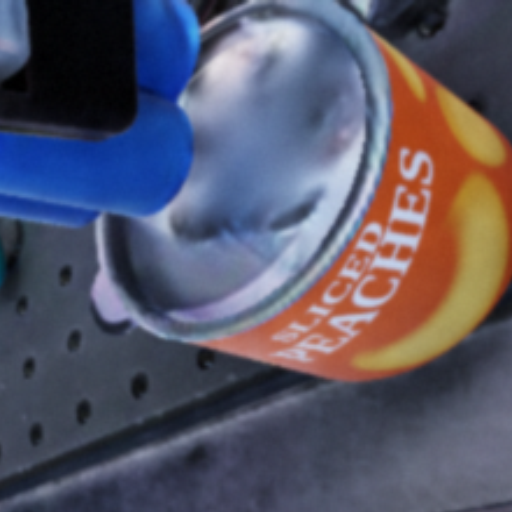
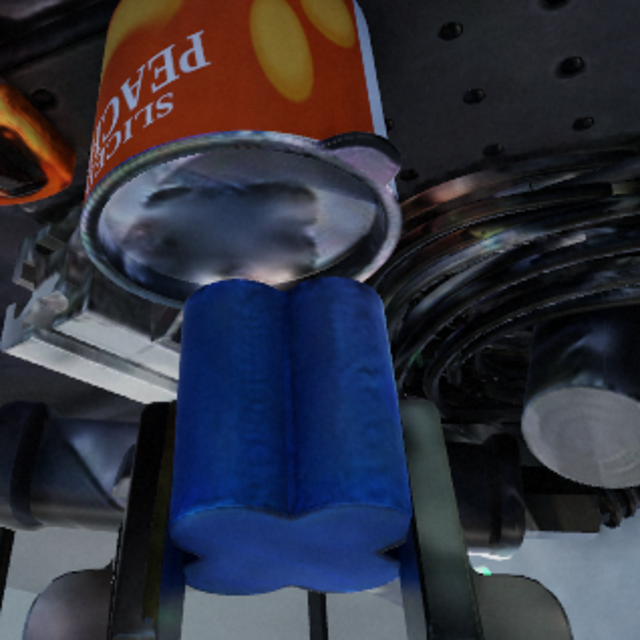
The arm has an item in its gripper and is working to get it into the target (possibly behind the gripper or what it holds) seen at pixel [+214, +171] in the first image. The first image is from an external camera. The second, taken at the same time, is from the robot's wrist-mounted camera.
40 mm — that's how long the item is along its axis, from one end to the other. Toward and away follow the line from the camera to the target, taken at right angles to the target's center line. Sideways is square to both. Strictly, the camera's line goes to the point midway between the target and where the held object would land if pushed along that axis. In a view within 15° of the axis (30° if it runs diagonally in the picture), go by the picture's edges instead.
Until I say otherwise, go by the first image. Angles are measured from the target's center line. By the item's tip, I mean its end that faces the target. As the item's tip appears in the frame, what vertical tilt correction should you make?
Tip tilted down

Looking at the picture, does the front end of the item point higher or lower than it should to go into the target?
higher

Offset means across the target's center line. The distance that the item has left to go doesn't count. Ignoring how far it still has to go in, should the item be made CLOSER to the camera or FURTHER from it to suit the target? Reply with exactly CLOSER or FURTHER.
CLOSER

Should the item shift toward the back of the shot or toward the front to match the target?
Toward the front

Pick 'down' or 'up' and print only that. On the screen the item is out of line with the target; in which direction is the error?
up

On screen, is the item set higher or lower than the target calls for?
higher

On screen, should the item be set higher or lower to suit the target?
lower
